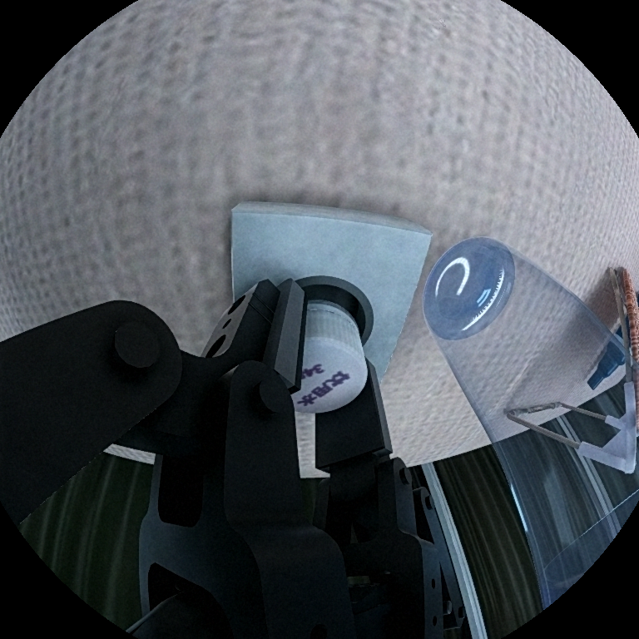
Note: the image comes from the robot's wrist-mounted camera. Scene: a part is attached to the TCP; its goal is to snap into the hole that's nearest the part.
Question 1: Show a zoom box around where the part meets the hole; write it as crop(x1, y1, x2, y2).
crop(230, 230, 420, 420)
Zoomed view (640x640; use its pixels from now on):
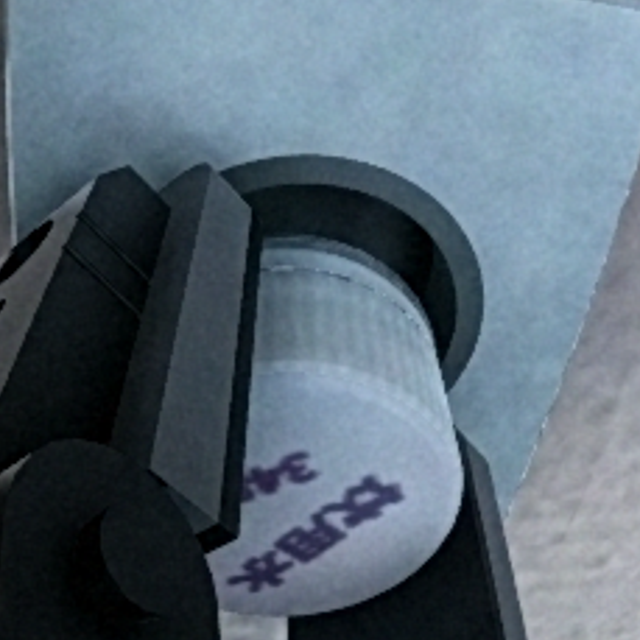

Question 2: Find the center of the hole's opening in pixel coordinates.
(297, 331)

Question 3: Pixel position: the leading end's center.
(278, 372)

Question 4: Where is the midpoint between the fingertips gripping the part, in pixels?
(276, 411)

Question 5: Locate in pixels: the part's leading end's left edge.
(123, 389)

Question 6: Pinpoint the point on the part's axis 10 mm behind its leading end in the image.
(281, 440)

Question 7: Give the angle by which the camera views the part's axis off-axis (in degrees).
38

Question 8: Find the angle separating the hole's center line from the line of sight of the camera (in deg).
37

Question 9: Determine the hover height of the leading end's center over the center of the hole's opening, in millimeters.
3.9

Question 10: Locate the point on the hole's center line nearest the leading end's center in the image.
(300, 355)

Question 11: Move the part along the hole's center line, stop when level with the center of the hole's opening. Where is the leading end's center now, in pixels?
(275, 348)

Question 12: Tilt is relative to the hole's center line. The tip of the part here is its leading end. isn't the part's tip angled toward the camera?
no

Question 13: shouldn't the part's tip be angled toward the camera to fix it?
yes

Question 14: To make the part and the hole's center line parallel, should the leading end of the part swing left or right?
left

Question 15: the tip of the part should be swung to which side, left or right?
left

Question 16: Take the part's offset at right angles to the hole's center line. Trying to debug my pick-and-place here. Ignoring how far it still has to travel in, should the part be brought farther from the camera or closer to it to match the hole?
Closer

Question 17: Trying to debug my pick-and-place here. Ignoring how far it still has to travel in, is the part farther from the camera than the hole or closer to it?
Farther
